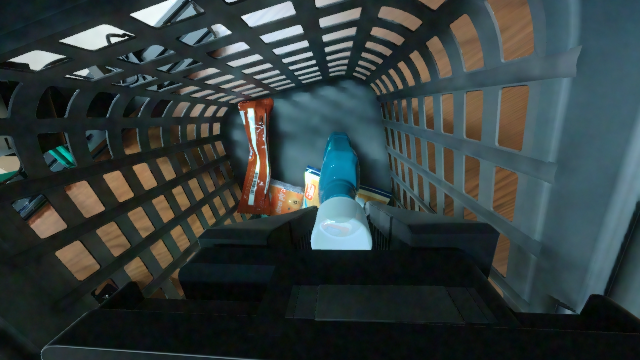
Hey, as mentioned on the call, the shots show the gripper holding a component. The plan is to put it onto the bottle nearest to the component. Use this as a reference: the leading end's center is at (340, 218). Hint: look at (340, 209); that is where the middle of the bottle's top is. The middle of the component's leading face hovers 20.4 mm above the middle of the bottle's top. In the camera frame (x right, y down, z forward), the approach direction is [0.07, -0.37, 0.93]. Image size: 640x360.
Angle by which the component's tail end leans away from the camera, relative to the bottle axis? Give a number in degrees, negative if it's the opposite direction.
0
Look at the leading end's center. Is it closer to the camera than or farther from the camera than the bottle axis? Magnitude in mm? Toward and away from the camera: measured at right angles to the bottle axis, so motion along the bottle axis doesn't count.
Closer, 5 mm
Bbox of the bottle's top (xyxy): [323, 194, 356, 223]
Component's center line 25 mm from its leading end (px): (341, 243)
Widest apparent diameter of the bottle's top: 34 px
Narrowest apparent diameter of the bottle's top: 29 px
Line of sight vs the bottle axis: 30 degrees
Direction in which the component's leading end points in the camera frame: [0.08, -0.37, 0.93]
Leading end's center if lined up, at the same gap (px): (340, 225)
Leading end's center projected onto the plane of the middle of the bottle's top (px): (339, 203)
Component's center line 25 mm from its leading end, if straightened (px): (341, 243)
